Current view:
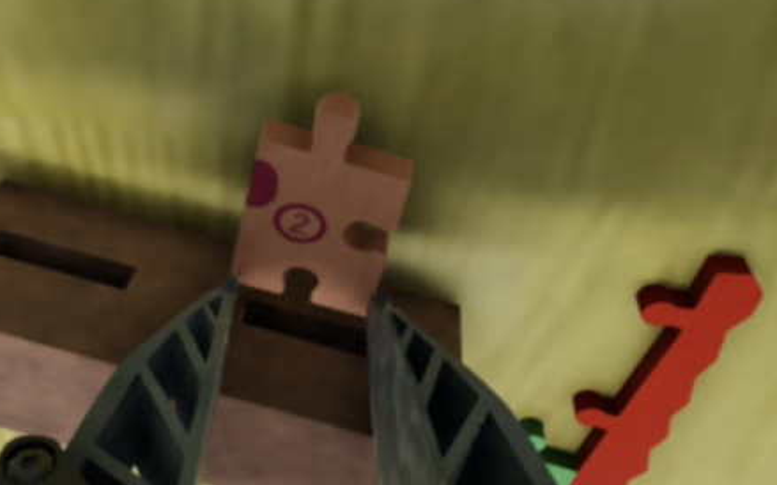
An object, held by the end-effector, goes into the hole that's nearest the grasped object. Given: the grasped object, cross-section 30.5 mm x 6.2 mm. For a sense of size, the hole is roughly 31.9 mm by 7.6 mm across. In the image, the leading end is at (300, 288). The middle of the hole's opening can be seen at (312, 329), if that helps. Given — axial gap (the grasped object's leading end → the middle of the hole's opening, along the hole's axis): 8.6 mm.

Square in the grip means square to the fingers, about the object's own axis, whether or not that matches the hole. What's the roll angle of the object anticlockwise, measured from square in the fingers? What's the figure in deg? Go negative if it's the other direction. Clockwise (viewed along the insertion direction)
-8

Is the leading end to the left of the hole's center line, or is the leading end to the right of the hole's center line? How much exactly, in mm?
5.4 mm left

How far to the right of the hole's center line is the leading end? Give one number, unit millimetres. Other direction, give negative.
-5.4

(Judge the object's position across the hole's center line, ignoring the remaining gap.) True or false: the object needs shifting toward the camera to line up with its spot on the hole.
True

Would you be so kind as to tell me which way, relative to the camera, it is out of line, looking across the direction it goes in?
Away from the camera

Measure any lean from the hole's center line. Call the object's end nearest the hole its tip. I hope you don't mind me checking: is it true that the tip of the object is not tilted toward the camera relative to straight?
Yes

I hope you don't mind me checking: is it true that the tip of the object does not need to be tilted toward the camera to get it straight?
No

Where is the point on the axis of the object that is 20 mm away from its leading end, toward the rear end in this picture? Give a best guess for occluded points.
(321, 224)

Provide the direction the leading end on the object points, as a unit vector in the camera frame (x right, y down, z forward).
[-0.19, 0.67, 0.72]

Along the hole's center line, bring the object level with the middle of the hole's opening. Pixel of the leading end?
(291, 315)
